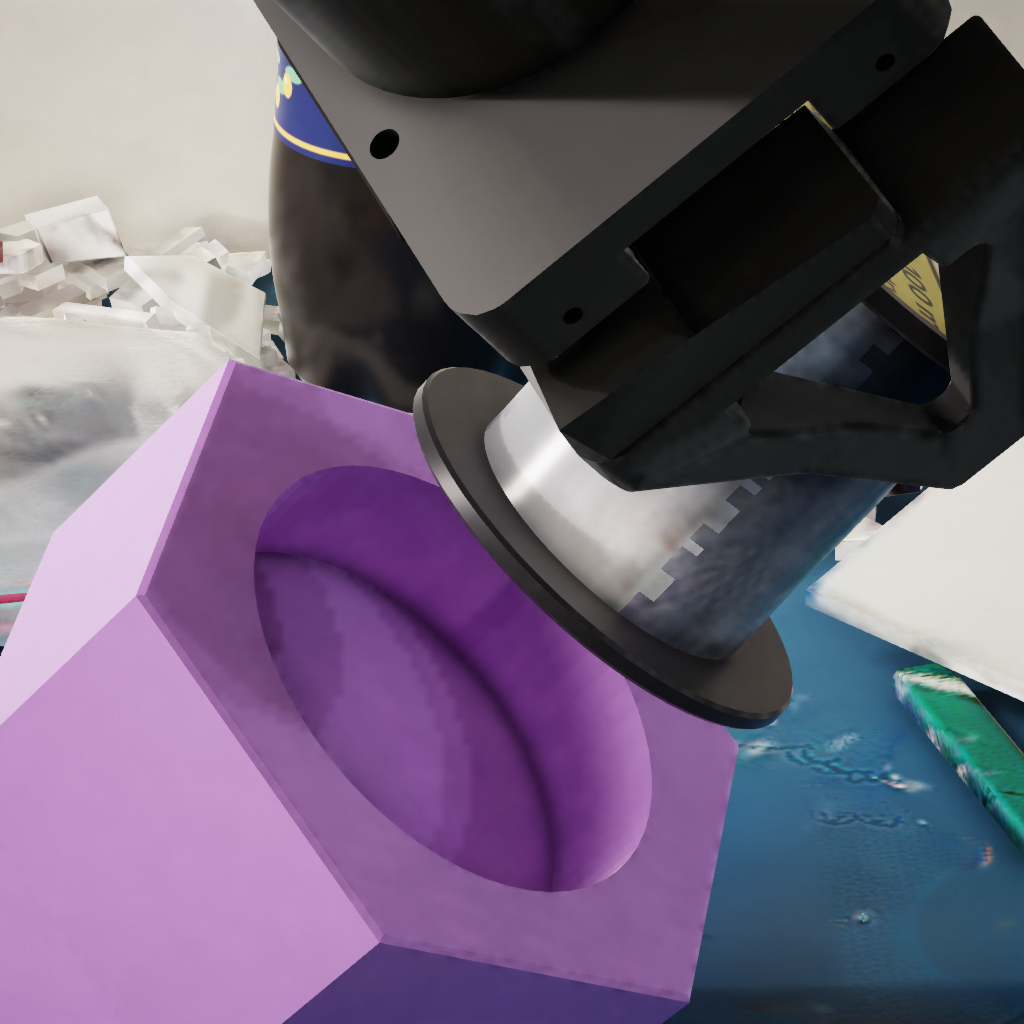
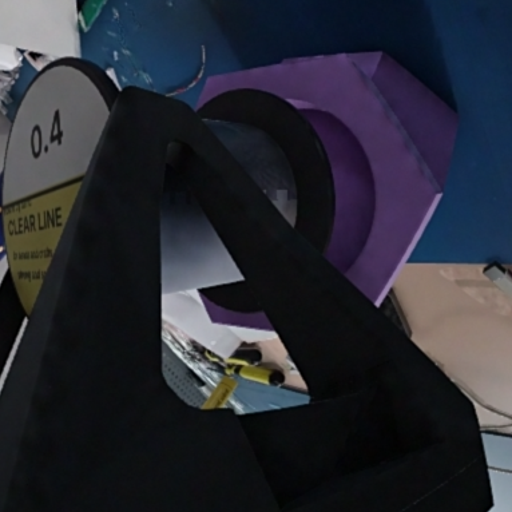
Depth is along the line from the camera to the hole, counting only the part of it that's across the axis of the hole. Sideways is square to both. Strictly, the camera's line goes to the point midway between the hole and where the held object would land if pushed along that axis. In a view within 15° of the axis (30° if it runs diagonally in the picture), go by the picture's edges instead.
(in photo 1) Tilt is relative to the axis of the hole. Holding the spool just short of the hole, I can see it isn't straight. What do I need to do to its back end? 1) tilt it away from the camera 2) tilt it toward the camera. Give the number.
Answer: 2
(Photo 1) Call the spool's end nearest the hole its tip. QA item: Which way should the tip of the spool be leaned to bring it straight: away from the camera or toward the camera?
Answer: The tip should be leaned 13.9° away from the camera.
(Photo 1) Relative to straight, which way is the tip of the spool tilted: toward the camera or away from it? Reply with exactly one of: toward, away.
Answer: toward
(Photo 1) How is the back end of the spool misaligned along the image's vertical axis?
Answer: Tilted up
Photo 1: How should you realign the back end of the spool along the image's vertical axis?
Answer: Tilt it down
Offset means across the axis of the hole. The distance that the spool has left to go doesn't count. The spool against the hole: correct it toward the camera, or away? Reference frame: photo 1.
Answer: away
